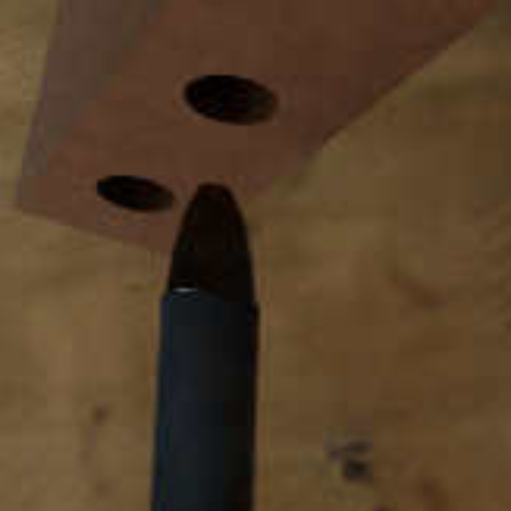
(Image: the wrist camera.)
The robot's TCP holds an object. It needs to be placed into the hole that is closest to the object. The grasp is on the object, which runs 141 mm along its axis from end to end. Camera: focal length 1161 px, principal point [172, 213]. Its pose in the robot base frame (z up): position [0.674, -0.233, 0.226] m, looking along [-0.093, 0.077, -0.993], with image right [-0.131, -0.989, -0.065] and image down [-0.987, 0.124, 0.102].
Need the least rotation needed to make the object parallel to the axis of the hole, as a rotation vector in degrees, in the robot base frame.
[-1, 8, -5]
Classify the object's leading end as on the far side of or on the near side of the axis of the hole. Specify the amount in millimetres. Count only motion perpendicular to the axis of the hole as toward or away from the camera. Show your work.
Leading end at [214, 184], hole at [231, 100]
Gap along the axis ≈ 11.9 mm
Pushed straight in, it lands at [228, 88]
Its miss has a component of 11.8 px to the near side
Scale that way ≈ 4.8 px/mm
Offset = 11.8 / 4.8 = 2.5 mm
Final answer: 2.5 mm to the near side
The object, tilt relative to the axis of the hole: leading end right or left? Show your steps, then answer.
Leading end at [214, 184]
20 mm back along its center line: [206, 375]
If it were straight, that would be at [187, 367]
The difference has a component of 20.2 px right
At about 10.24 px/mm, that's 20.2 / 10.24 = 2.0 mm
Its tail end leans asin(2.0 / 20) = 6° that way, so its leading end points left
Final answer: left
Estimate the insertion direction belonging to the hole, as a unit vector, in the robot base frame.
[0.82, -0.22, -0.52]
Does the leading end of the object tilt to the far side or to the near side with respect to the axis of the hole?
near side
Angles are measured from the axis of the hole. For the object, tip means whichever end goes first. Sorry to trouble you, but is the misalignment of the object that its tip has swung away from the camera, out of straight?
No
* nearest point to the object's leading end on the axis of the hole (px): [217, 196]
